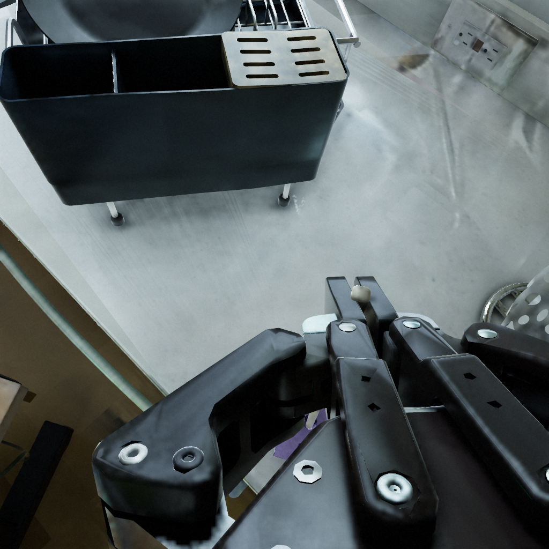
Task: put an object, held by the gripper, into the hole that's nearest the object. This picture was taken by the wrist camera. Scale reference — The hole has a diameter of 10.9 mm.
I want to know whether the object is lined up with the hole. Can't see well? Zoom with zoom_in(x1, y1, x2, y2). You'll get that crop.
zoom_in(260, 380, 360, 480)
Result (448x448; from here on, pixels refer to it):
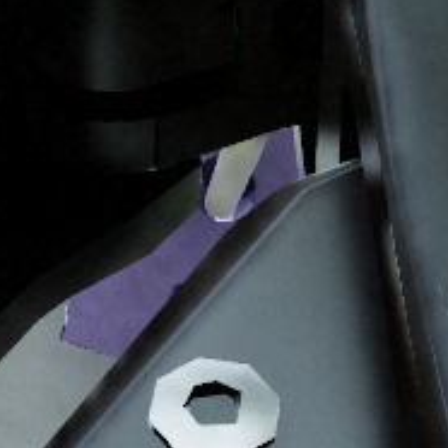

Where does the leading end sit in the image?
(219, 204)

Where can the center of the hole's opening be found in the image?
(224, 188)

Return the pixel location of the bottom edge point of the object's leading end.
(220, 221)

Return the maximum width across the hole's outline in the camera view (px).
67 px

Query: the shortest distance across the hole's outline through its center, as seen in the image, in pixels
63 px

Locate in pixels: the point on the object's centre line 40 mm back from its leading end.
(240, 153)

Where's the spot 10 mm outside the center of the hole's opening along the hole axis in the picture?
(221, 196)

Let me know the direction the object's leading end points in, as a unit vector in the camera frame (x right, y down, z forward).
[-0.01, 0.50, 0.87]

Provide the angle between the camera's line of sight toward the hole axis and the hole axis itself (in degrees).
8 deg

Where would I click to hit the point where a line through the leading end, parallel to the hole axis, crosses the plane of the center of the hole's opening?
(221, 199)

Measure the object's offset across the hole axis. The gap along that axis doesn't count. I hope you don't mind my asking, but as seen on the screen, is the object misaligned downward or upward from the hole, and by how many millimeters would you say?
Downward, 1.9 mm

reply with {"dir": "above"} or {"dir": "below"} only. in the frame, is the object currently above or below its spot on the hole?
{"dir": "below"}

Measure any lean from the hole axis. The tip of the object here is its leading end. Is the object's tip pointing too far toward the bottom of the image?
Yes

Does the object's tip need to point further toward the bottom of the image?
No

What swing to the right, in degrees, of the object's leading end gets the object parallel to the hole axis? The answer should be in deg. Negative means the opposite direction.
7

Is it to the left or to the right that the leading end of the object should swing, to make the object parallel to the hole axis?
Right
